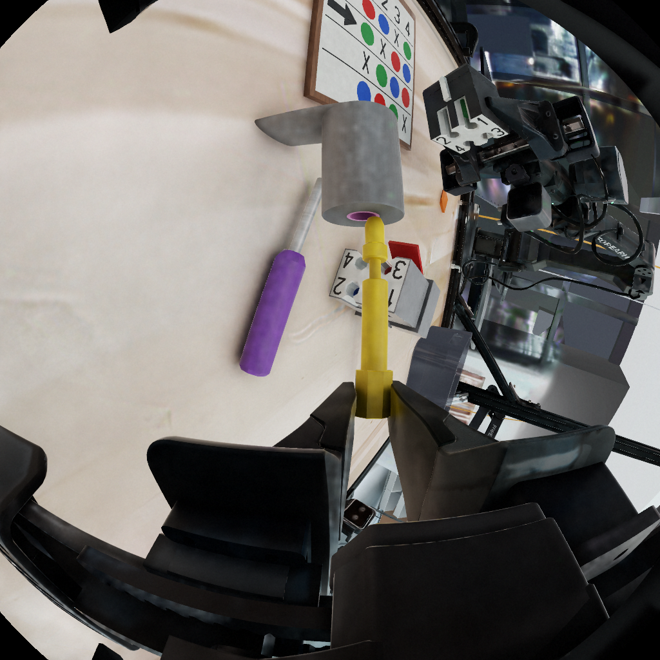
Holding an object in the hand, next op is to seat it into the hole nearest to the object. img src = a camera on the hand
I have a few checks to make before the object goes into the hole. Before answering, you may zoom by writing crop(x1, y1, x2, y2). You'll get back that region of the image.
crop(320, 170, 440, 290)
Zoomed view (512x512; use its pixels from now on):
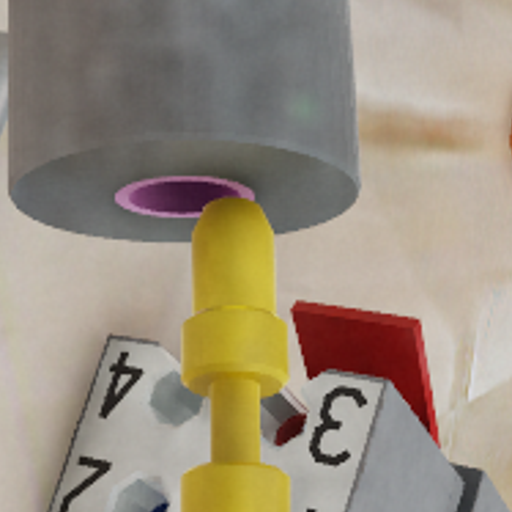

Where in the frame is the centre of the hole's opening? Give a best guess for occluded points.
(184, 197)

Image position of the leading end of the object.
(232, 207)

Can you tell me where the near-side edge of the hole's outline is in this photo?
(183, 180)

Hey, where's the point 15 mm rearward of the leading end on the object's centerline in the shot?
(234, 359)

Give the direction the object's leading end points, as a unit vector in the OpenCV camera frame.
[0.03, -1.00, 0.08]

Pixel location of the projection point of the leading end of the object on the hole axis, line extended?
(185, 218)

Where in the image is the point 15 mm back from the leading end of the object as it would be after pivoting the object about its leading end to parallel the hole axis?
(236, 366)

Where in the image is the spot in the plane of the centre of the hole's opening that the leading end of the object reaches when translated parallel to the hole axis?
(231, 186)

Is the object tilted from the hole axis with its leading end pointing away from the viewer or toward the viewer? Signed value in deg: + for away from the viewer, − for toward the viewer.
9

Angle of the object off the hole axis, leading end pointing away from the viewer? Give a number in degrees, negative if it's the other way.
9

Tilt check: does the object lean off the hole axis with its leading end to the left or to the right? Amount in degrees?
1 degree right

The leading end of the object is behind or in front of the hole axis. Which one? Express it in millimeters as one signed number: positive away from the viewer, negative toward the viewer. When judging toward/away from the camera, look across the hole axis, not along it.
-3.4

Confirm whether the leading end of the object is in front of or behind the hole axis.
in front
